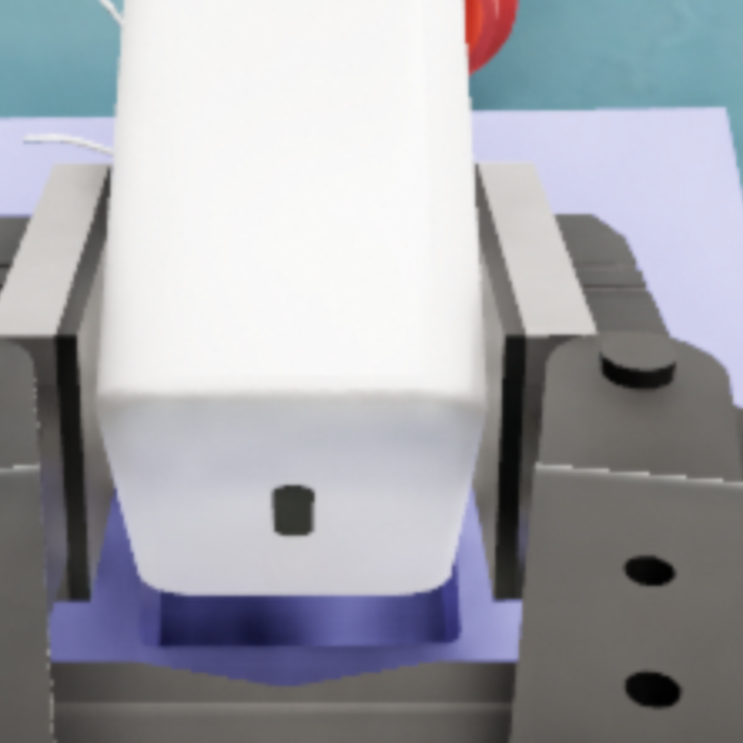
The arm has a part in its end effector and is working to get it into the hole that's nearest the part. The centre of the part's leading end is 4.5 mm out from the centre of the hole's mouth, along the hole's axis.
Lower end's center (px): (296, 355)
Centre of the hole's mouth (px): (297, 398)
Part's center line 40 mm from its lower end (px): (293, 160)
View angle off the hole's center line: 26.1°
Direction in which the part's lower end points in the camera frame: [0.00, 0.55, 0.84]
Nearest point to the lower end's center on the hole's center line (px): (297, 379)
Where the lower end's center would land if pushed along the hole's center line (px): (296, 375)
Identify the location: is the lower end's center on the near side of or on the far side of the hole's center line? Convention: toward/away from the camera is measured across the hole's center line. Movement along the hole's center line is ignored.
Far side
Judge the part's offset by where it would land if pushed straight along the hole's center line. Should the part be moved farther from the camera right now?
No
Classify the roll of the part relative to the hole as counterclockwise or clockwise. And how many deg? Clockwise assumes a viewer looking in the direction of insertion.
Clockwise, 0.6°
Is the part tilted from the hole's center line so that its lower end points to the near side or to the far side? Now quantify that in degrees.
Far side, 3.3°
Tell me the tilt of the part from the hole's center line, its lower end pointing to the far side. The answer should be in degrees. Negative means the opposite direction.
3.3
